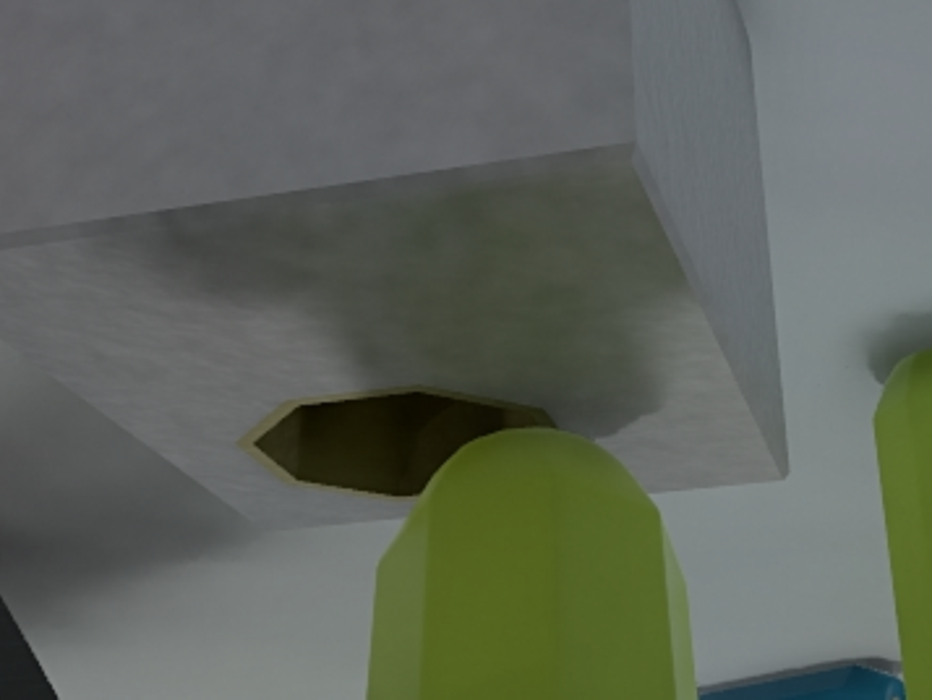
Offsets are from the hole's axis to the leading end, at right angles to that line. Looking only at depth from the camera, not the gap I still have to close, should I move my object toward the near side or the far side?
Toward the far side.

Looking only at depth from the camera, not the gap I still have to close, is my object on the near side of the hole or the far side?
It's on the near side.

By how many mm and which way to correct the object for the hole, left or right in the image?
8.6 mm left

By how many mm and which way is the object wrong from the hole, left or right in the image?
8.6 mm right

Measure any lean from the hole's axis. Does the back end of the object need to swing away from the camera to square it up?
Yes

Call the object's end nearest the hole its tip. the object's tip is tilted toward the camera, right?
no
